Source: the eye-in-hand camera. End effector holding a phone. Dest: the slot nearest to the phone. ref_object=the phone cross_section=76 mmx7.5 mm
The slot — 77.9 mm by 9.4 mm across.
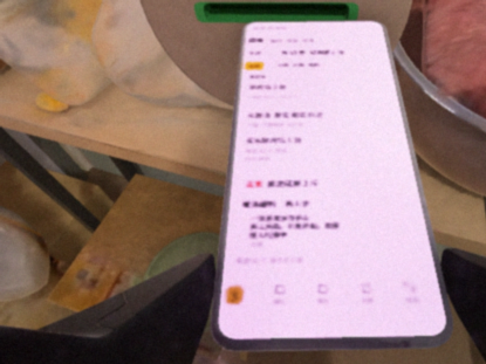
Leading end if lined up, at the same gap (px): (276, 19)
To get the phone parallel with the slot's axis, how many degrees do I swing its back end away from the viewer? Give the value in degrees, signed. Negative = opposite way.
-2.0
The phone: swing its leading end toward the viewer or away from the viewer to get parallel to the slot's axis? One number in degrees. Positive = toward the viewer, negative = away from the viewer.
-2.0
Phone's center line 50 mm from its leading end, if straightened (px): (315, 87)
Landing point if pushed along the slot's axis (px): (313, 19)
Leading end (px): (313, 25)
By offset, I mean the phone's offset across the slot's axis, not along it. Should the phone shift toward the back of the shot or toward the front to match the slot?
Toward the front
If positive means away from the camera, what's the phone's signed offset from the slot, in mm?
+2.7 mm
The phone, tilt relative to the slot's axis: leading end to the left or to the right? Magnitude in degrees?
Left, 1.1°
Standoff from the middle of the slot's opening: 6.3 mm
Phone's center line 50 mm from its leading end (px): (317, 90)
